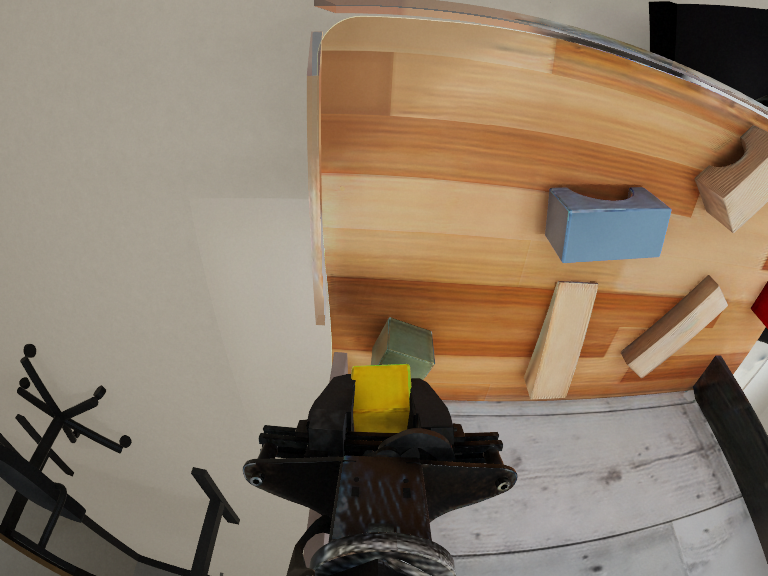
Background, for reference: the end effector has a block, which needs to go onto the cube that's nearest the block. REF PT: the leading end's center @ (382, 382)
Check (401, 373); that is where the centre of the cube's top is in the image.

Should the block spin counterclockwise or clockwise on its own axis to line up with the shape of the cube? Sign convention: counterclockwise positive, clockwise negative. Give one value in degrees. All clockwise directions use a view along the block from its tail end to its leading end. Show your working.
Across its leading end, its midline runs from (354, 383) to (410, 381)
Matched to the cube, that would run from (356, 375) to (407, 389)
So it's rolled about 26° counterclockwise
=> -26
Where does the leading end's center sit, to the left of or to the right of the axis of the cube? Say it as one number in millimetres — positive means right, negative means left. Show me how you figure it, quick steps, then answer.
Leading end at (382, 382), cube at (401, 373)
Gap along the axis ≈ 21.6 mm
Pushed straight on, it lands at (383, 353)
Its miss has a component of 18.1 px left
Scale that way ≈ 1.75 px/mm
Offset = 18.1 / 1.75 = 10.3 mm
=> -10.3
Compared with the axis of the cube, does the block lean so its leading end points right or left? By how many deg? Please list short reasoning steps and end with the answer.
Leading end at (382, 382)
20 mm back along its center line: (382, 413)
If it were straight, that would be at (381, 413)
The difference has a component of 0.9 px right
At about 2.07 px/mm, that's 0.9 / 2.07 = 0.4 mm
Its tail end leans asin(0.4 / 20) = 1° that way, so its leading end points left
=> 1 degree left
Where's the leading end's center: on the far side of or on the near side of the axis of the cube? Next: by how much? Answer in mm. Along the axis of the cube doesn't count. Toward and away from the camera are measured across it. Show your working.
Leading end at (382, 382), cube at (401, 373)
Gap along the axis ≈ 21.6 mm
Pushed straight on, it lands at (383, 353)
Its miss has a component of 19.6 px to the near side
Scale that way ≈ 1.19 px/mm
Offset = 19.6 / 1.19 = 16.5 mm
=> 16.5 mm to the near side
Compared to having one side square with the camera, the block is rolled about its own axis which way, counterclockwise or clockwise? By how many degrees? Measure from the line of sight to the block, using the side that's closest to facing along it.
4 degrees counterclockwise
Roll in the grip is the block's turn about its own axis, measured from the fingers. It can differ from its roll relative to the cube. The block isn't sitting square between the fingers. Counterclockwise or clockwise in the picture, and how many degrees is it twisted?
Counterclockwise, 6°
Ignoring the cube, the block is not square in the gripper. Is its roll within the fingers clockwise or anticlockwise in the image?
Anticlockwise
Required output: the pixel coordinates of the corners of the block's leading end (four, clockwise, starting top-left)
(351, 364), (409, 362), (411, 398), (358, 400)
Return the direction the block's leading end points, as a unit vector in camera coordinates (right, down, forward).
[0.01, -0.59, 0.81]
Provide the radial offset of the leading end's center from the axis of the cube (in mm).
19.5
